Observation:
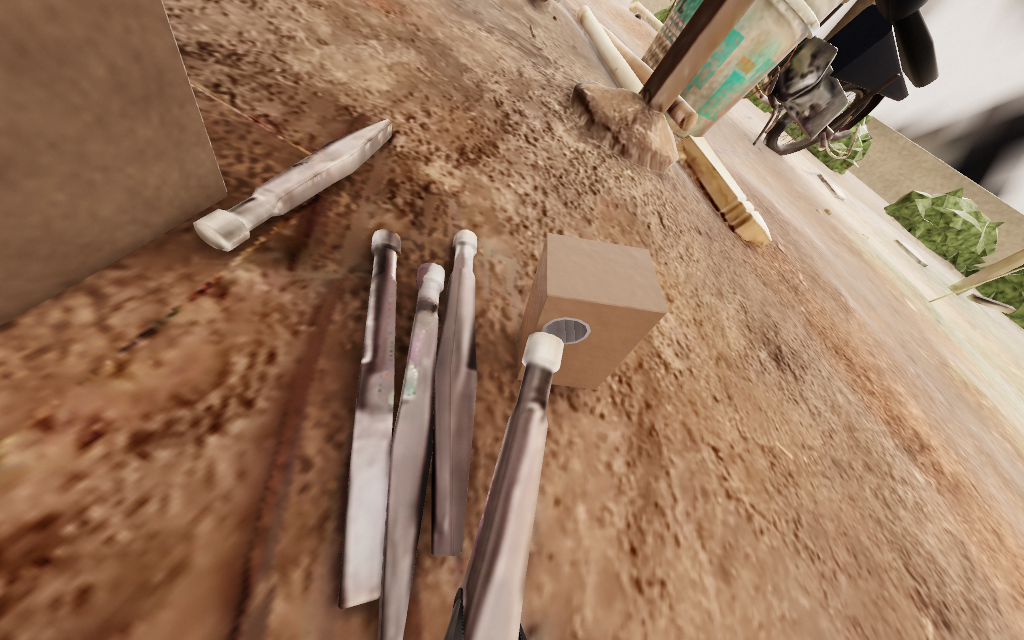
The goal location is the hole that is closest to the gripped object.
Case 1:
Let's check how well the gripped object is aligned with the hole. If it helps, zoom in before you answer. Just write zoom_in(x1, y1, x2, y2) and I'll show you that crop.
zoom_in(440, 280, 650, 490)
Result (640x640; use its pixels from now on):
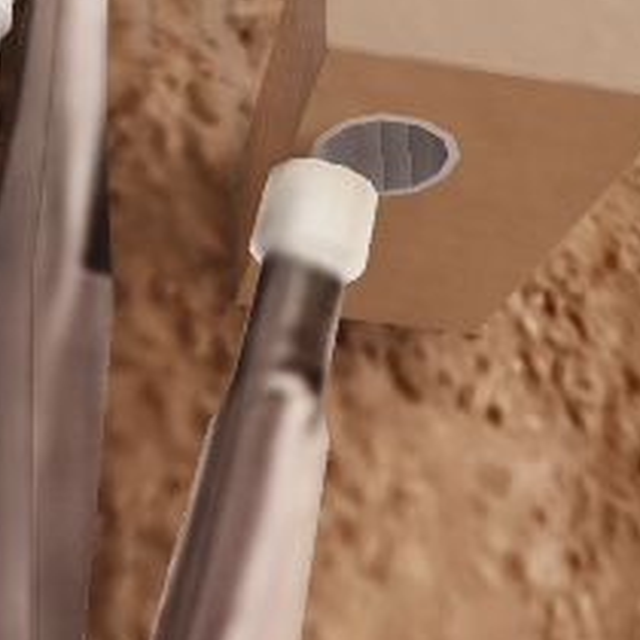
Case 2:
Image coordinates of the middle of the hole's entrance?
(383, 157)
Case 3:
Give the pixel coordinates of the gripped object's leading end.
(323, 180)
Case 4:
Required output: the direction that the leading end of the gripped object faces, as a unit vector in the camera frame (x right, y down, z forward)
[0.25, -0.82, 0.52]
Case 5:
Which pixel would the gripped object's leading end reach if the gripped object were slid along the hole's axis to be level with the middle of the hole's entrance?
(323, 171)
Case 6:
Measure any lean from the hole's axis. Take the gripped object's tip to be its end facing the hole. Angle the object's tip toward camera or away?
away
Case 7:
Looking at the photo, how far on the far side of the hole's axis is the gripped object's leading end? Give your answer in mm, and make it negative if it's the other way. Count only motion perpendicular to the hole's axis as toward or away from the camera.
+4
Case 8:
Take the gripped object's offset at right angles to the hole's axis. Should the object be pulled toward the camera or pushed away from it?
pulled
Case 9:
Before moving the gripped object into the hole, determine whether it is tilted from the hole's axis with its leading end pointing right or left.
right
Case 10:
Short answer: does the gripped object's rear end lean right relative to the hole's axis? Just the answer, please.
no
